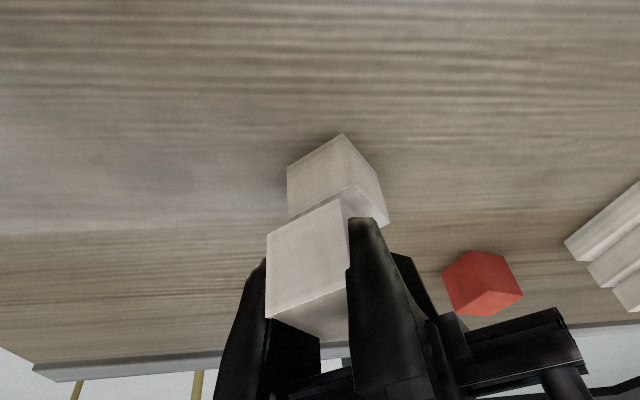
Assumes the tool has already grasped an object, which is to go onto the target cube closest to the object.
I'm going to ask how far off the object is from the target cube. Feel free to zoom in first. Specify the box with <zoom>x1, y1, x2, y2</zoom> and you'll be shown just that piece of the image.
<zoom>200, 130, 450, 380</zoom>
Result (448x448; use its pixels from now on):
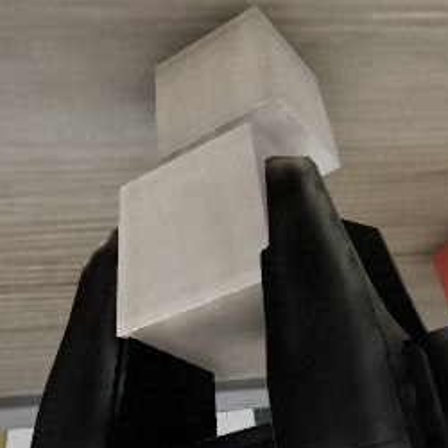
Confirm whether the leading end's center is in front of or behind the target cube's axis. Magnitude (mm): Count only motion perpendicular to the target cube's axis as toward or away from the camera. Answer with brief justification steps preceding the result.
Leading end at (225, 190), target cube at (252, 163)
Gap along the axis ≈ 11.1 mm
Pushed straight on, it lands at (220, 146)
Its miss has a component of 22.0 px toward the viewer
Scale that way ≈ 3.04 px/mm
Offset = 22.0 / 3.04 = 7.2 mm
=> in front, 7.2 mm
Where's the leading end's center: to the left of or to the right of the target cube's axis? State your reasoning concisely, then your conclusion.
Leading end at (225, 190), target cube at (252, 163)
Gap along the axis ≈ 11.1 mm
Pushed straight on, it lands at (220, 146)
Its miss has a component of 29.0 px to the left
Scale that way ≈ 4.84 px/mm
Offset = 29.0 / 4.84 = 6.0 mm
=> left
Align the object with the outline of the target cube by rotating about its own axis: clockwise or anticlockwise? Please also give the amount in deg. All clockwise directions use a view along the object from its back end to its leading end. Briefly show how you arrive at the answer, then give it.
Across its leading end, its midline runs from (166, 218) to (291, 160)
Matched to the target cube, that would run from (167, 218) to (290, 159)
So it's rolled about 1° clockwise
=> anticlockwise, 1°
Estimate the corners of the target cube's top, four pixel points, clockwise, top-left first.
(156, 160), (275, 95), (343, 167), (234, 217)
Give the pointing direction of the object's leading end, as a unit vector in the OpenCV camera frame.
[-0.08, -0.75, 0.66]
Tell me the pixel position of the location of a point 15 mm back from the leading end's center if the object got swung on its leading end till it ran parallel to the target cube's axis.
(234, 260)
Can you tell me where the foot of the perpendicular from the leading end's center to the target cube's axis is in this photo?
(259, 207)
